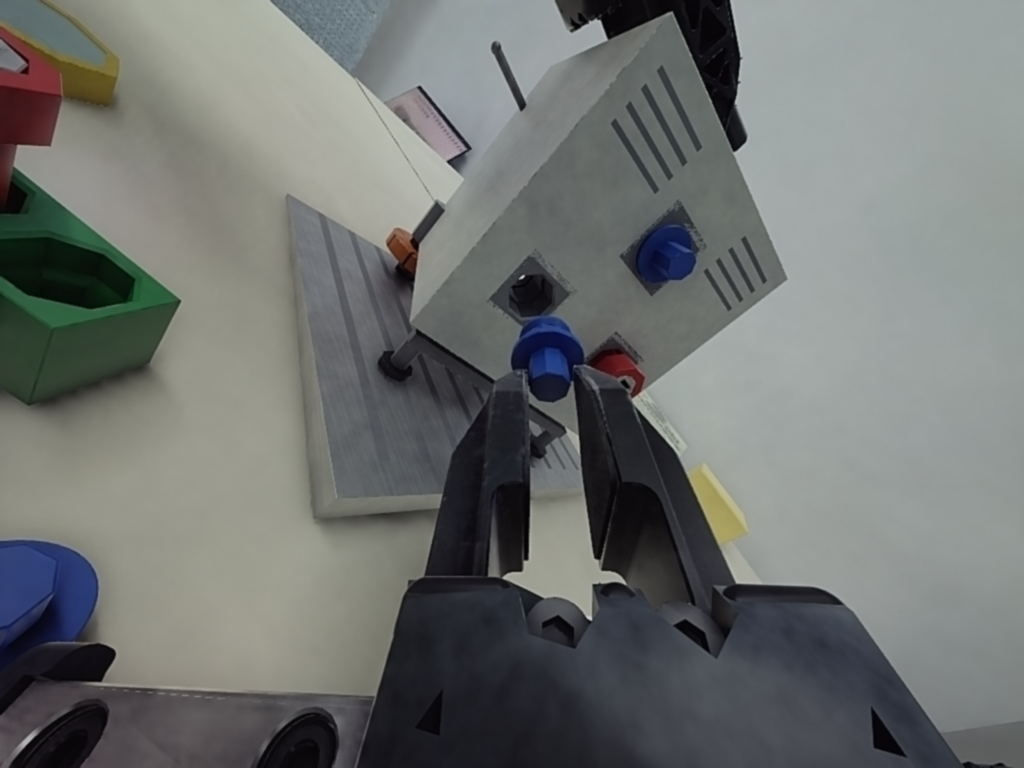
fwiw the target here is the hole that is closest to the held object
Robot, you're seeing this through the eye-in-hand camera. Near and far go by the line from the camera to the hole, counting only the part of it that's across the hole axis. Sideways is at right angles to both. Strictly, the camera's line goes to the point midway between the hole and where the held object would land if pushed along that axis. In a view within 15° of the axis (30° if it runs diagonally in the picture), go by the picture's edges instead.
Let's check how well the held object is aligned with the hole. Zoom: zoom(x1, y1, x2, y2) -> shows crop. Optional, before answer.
zoom(420, 210, 630, 420)
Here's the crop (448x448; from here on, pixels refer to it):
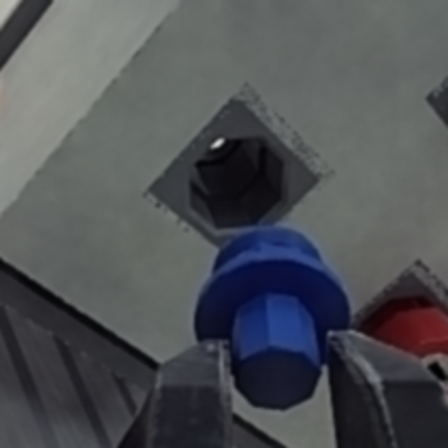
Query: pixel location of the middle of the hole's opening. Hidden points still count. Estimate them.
(238, 186)
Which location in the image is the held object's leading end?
(266, 269)
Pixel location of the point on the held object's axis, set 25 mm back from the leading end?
(276, 366)
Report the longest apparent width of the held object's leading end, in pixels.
105 px
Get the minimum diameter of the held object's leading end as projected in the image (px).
89 px
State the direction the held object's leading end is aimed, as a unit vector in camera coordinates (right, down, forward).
[0.02, -0.64, 0.77]
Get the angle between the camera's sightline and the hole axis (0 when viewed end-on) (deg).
27 degrees
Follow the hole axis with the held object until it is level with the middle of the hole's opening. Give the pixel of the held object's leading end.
(226, 188)
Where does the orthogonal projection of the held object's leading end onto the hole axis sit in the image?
(281, 266)
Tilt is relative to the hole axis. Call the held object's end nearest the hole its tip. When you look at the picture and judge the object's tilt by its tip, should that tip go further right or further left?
The tip should go further left.
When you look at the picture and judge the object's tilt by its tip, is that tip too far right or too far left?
The tip is too far right.
